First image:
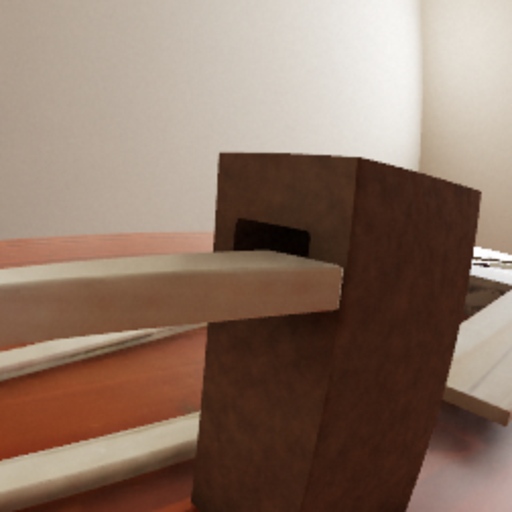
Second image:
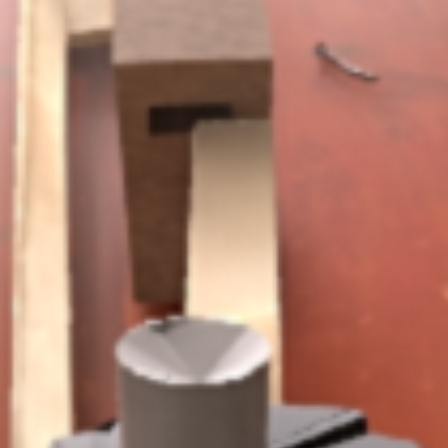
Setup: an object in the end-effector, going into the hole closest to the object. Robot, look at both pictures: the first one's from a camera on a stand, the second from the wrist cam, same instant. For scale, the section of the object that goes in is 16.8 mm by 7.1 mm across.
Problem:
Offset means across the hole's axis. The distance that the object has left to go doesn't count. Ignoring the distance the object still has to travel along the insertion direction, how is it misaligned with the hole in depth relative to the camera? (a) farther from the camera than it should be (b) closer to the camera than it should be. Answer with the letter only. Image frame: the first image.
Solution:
b
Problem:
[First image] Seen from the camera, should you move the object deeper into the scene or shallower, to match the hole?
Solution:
Deeper
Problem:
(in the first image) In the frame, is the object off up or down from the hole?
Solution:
down
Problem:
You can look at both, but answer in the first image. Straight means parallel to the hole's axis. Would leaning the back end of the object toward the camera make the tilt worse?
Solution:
No
